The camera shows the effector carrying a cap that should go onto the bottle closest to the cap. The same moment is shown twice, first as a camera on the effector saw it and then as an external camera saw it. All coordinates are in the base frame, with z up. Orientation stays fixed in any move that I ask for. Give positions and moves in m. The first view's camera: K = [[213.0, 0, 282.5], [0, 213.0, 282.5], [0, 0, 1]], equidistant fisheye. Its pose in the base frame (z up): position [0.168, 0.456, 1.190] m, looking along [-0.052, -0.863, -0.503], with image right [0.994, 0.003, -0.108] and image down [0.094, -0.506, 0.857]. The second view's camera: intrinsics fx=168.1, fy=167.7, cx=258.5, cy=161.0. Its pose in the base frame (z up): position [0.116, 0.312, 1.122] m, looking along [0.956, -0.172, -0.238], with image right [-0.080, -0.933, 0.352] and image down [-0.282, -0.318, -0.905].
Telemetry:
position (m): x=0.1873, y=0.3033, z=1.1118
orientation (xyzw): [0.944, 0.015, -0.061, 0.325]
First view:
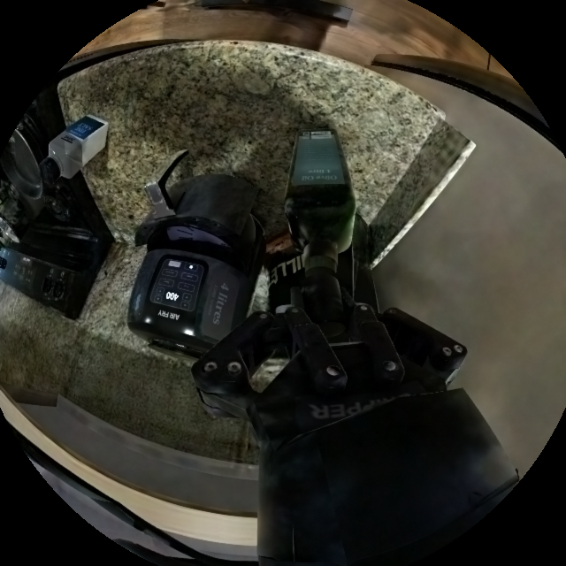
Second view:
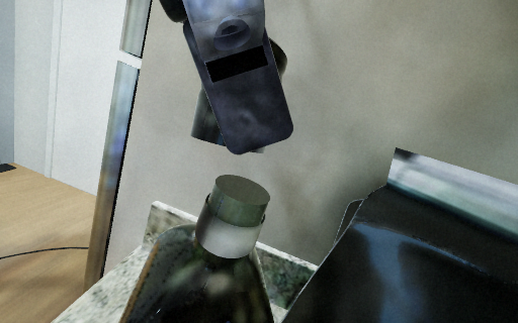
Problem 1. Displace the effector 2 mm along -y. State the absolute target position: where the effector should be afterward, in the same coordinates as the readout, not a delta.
x=0.1873, y=0.3013, z=1.1118
